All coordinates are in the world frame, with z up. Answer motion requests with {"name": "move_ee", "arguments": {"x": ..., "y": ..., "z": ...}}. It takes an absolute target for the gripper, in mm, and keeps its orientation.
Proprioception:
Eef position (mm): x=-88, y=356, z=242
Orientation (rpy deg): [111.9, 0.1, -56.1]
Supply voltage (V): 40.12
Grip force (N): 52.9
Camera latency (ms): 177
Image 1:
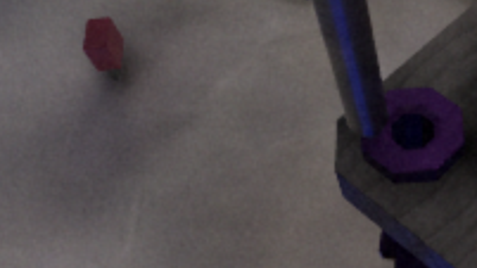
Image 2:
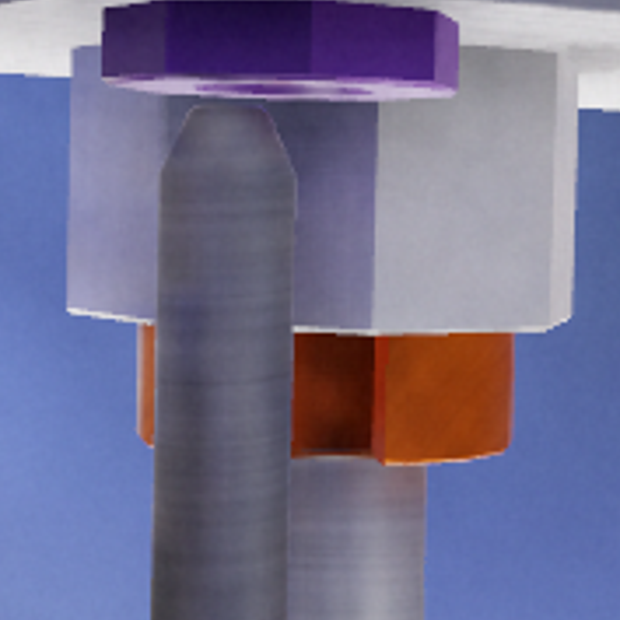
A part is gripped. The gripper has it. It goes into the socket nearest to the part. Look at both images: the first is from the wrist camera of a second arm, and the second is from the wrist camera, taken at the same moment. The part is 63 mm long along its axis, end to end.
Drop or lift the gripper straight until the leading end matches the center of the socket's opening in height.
{"name": "move_ee", "arguments": {"x": -88, "y": 356, "z": 241}}
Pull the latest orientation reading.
[111.9, 0.1, -56.1]
